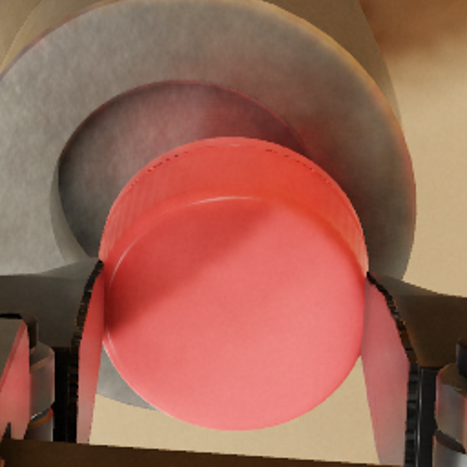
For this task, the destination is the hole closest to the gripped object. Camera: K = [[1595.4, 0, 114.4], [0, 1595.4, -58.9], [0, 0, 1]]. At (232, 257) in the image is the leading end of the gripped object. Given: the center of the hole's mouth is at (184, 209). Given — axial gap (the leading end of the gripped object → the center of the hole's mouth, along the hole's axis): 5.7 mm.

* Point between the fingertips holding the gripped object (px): (231, 284)
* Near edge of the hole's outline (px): (194, 80)
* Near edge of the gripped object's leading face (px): (242, 136)
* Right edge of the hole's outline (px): (321, 221)
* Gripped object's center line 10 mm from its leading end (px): (232, 290)
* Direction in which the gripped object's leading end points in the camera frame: [0.08, -0.28, 0.96]
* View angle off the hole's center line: 23 deg
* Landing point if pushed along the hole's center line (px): (233, 241)
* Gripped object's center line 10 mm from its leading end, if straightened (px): (231, 287)

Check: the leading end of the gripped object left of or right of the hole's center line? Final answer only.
Right

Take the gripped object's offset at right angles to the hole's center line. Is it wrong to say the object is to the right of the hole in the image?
No

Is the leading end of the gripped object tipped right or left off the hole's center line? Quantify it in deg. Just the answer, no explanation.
1 deg left

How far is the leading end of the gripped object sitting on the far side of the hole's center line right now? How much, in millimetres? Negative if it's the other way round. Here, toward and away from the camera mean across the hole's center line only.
4.7
